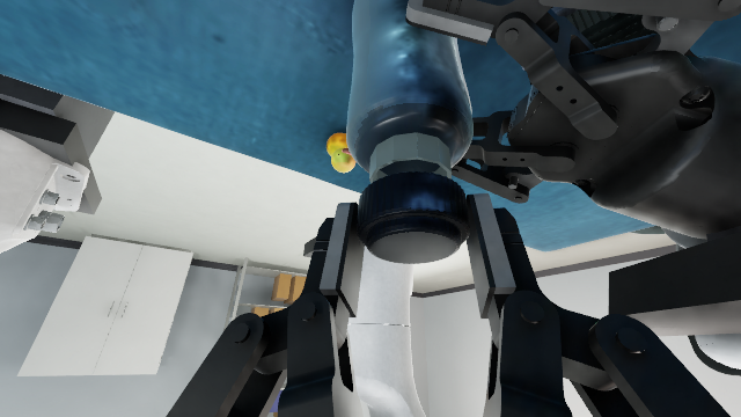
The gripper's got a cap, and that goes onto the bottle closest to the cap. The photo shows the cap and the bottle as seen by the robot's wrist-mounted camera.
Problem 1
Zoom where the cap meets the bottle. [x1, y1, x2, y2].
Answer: [320, 90, 510, 280]
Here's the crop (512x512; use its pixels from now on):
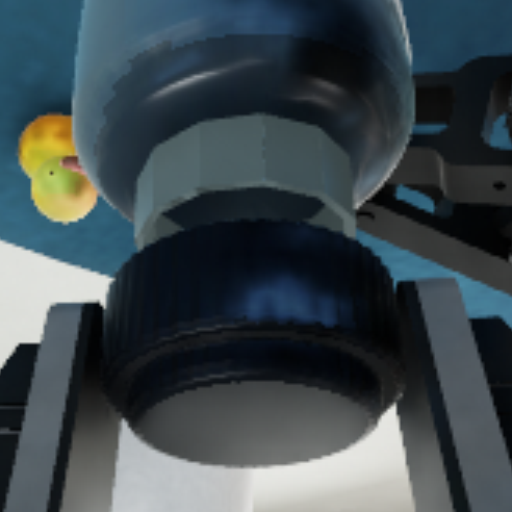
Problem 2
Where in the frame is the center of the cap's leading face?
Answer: [246, 302]
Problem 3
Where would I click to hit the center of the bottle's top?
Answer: [244, 246]
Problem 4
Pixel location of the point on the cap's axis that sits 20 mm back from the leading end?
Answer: [250, 429]
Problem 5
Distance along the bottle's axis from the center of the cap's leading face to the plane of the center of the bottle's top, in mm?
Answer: 13.4 mm
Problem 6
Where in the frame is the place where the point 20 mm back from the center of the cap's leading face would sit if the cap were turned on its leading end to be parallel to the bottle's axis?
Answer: [251, 432]
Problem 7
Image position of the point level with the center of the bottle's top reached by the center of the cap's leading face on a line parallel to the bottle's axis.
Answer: [243, 225]
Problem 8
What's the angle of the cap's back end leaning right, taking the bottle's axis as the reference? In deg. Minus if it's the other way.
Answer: 0
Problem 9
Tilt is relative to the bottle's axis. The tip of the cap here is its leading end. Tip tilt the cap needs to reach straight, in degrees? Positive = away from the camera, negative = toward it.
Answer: -4°
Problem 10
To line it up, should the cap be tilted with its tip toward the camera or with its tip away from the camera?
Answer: Tilt it 4° with its tip toward the camera.
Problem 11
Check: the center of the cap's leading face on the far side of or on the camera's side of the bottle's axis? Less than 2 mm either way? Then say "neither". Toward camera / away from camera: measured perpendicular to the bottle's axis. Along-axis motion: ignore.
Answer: Camera's side
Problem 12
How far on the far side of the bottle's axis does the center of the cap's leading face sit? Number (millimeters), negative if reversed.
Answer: -6.4
